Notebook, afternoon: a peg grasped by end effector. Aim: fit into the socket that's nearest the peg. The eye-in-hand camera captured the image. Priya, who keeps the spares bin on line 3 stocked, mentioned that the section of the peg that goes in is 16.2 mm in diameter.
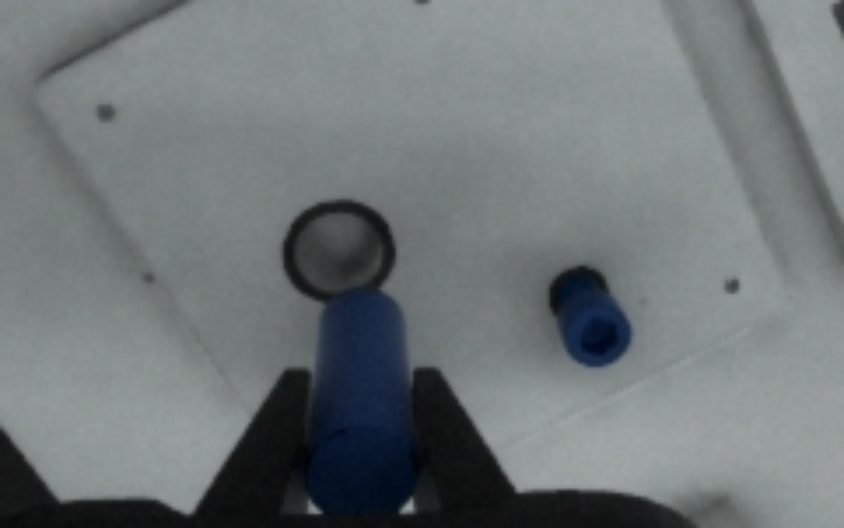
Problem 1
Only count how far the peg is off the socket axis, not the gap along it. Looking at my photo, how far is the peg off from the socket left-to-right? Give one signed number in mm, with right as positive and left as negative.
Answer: +4.0 mm
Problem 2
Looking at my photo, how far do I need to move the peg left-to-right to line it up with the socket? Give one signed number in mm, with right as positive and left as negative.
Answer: -4.0 mm
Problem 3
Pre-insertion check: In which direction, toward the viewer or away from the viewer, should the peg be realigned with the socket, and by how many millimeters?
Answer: Toward the viewer, 8.7 mm
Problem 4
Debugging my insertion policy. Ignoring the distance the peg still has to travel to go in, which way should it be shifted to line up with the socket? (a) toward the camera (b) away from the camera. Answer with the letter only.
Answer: a
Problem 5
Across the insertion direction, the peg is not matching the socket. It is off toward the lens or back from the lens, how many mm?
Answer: Back from the lens, 8.7 mm.
